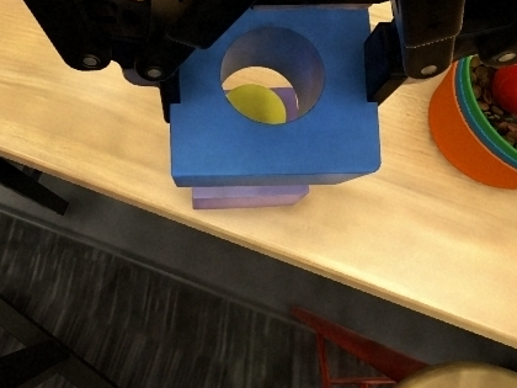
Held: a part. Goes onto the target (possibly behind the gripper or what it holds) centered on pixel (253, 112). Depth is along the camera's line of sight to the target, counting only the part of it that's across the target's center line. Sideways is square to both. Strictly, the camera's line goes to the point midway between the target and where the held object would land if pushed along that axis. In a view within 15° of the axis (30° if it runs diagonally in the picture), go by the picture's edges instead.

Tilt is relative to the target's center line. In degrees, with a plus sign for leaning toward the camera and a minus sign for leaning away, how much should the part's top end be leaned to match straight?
-9°
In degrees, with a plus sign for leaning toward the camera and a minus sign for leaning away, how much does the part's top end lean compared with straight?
+9°
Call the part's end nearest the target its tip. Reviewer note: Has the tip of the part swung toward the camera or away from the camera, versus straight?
The tip has swung 9° away from the camera.
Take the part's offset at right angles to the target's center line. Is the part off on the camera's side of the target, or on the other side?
the camera's side
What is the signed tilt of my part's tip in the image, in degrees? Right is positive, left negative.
-3°
